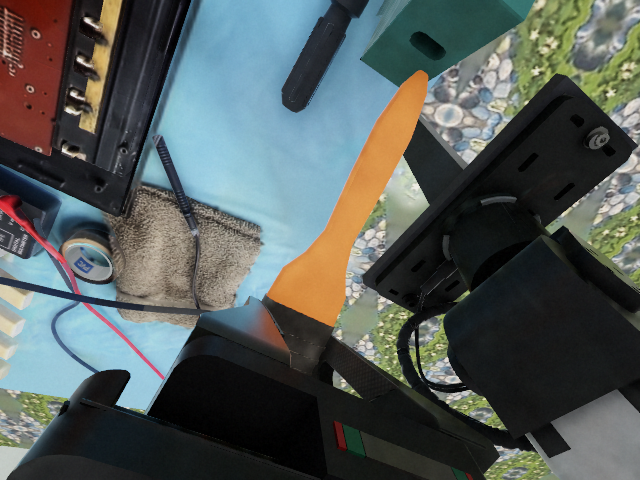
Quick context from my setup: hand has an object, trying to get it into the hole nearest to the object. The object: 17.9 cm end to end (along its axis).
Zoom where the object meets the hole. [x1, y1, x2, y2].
[310, 0, 520, 210]
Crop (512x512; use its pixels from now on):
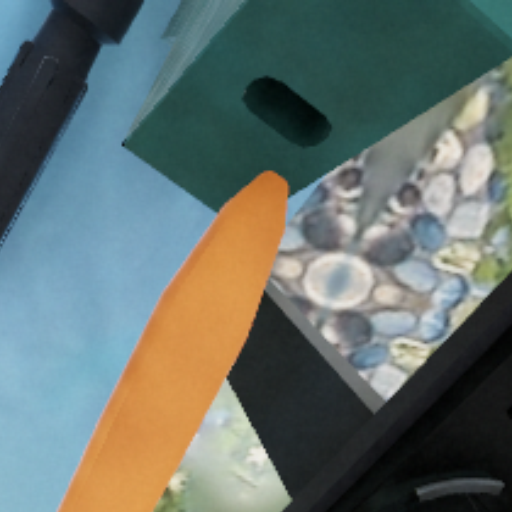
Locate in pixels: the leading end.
(273, 182)
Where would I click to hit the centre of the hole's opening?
(286, 113)
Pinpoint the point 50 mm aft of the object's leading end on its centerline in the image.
(146, 427)
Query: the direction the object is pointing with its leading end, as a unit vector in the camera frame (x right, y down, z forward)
[0.46, -0.89, 0.04]
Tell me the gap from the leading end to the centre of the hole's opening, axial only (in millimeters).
7.5 mm
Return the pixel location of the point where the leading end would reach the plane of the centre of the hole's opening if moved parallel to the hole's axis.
(292, 145)
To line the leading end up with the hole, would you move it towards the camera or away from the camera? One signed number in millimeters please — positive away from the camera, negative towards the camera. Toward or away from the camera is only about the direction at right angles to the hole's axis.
-7.0
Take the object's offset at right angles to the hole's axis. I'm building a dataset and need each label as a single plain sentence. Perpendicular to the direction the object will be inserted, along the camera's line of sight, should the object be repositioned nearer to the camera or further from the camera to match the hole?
It should be repositioned nearer to the camera.
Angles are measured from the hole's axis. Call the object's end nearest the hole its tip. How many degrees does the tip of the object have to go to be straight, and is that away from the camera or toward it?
1.6°, toward the camera
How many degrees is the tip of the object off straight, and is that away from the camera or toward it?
1.6°, away from the camera
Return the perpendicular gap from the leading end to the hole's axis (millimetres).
7.8 mm
